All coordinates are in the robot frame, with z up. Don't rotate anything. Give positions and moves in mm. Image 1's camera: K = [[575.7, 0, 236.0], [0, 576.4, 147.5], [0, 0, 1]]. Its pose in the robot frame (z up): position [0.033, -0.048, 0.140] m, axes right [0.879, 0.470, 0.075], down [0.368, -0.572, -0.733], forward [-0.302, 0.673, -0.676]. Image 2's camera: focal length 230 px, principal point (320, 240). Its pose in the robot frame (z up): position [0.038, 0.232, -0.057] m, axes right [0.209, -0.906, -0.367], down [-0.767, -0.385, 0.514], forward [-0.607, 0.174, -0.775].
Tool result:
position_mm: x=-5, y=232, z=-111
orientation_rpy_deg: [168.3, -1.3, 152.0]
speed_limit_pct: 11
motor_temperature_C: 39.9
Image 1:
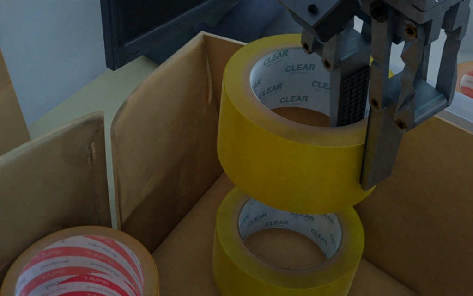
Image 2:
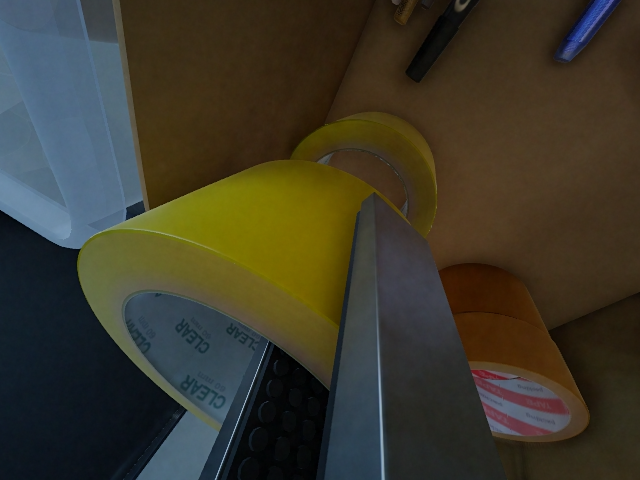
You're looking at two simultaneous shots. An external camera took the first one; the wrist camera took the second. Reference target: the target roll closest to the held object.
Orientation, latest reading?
[168.3, -1.3, 152.0]
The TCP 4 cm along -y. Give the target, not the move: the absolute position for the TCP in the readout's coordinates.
x=-5, y=192, z=-111
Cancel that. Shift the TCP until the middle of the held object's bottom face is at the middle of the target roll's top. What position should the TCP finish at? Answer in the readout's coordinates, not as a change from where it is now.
x=0, y=232, z=-191
